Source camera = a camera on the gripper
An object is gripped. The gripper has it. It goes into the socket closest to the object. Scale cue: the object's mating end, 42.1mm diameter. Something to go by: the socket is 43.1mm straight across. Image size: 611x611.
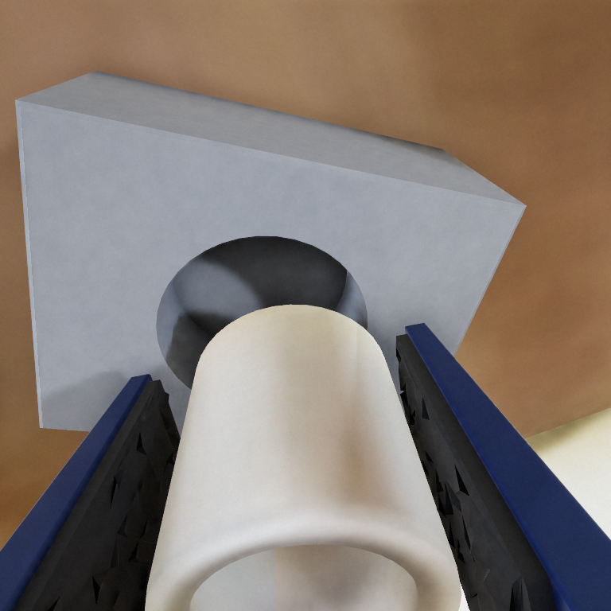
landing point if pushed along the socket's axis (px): [291, 381]
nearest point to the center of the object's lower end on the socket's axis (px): [264, 336]
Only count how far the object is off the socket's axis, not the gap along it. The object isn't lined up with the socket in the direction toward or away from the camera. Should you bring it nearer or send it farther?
Nearer
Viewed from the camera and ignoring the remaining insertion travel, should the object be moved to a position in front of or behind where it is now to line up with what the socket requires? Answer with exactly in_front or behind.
in_front
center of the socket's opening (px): [264, 333]
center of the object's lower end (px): [292, 384]
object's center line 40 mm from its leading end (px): [302, 562]
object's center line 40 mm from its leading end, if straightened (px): [314, 563]
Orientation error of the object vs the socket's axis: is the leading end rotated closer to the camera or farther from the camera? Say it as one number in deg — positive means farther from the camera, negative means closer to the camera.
1
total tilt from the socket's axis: 3 degrees
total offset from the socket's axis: 14.6 mm
